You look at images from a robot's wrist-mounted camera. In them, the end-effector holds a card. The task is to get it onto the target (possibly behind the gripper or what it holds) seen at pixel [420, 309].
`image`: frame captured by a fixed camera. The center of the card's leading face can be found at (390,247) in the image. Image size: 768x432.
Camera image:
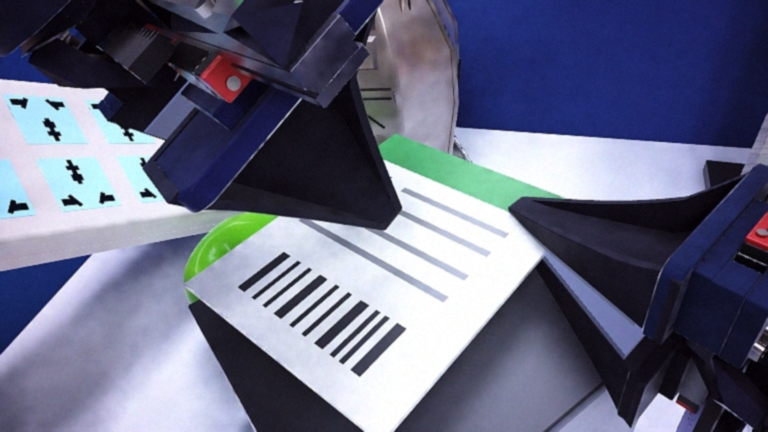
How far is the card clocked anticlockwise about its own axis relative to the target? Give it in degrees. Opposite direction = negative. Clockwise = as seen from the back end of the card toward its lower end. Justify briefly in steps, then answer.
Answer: Across its lower end, its midline runs from (268,354) to (479,169)
Matched to the target, that would run from (245,329) to (506,182)
So it's rolled about 14° anticlockwise
Answer: +14
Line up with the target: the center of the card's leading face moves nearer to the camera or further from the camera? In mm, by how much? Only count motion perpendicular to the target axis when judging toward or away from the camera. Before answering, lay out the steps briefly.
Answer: Lower end at (390,247), target at (420,309)
Gap along the axis ≈ 27.9 mm
Pushed straight on, it lands at (396,295)
Its miss has a component of 16.2 px further from the camera
Scale that way ≈ 1.94 px/mm
Offset = 16.2 / 1.94 = 8.4 mm
Answer: Nearer, 8.4 mm
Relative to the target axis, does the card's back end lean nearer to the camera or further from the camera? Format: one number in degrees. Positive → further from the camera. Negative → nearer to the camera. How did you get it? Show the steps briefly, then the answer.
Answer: Lower end at (390,247)
10 mm back along its center line: (388,228)
If it were straight, that would be at (388,228)
The difference has a component of 0.4 px further from the camera
At about 1.87 px/mm, that's 0.4 / 1.87 = 0.2 mm
Its back end leans asin(0.2 / 10) = 1° that way, so its lower end points nearer to the camera
Answer: +1
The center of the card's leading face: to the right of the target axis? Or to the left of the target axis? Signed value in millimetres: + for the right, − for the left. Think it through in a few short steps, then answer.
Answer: Lower end at (390,247), target at (420,309)
Gap along the axis ≈ 27.9 mm
Pushed straight on, it lands at (396,295)
Its miss has a component of 22.1 px to the left
Scale that way ≈ 2.47 px/mm
Offset = 22.1 / 2.47 = 8.9 mm
Answer: -8.9
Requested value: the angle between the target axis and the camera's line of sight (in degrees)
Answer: 38 degrees
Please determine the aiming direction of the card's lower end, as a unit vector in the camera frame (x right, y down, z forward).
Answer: [0.09, 0.76, 0.65]
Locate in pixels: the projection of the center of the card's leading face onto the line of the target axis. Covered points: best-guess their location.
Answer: (416,261)
